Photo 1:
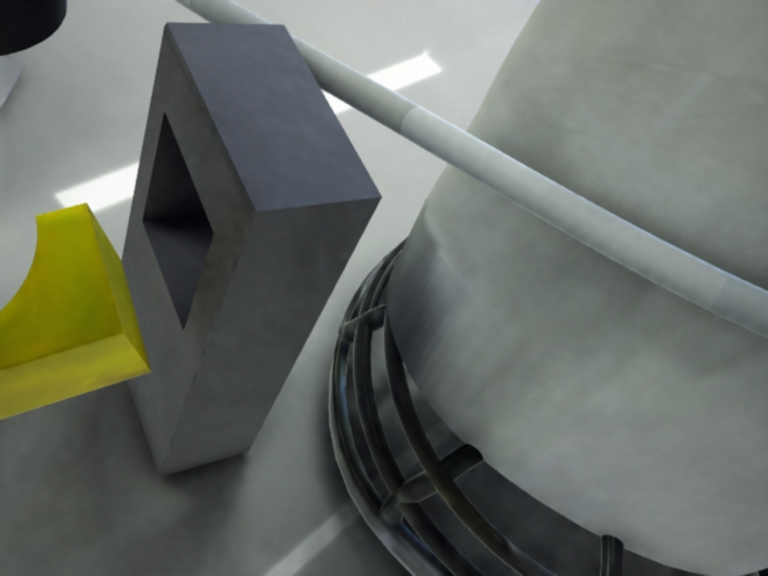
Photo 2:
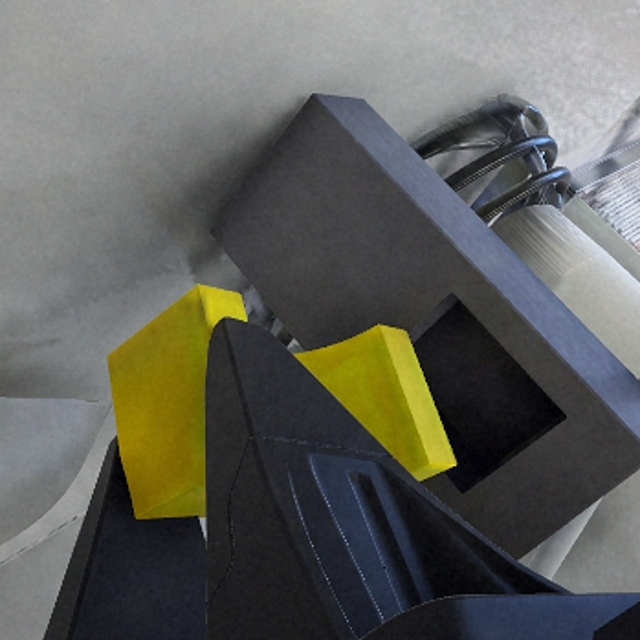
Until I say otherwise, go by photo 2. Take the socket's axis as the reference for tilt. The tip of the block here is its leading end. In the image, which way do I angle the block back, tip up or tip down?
Tip up
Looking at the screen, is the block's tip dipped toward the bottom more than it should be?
Yes
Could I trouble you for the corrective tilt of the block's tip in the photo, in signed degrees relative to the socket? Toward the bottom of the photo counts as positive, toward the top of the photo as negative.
-17°
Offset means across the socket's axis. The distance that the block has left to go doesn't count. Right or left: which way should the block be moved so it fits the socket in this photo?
right
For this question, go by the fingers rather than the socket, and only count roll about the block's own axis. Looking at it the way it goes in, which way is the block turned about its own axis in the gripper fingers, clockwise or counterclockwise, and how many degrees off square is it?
10° clockwise
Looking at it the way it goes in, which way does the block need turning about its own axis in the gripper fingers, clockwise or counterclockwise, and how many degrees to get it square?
10° counterclockwise
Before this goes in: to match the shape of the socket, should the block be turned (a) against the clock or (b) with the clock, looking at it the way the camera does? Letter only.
a
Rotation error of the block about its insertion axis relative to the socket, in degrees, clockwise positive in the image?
+11
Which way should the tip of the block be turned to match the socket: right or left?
Left
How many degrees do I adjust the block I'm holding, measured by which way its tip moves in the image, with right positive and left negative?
-12°
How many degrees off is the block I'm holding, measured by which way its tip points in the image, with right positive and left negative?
12°
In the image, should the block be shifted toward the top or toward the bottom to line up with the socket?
Toward the top
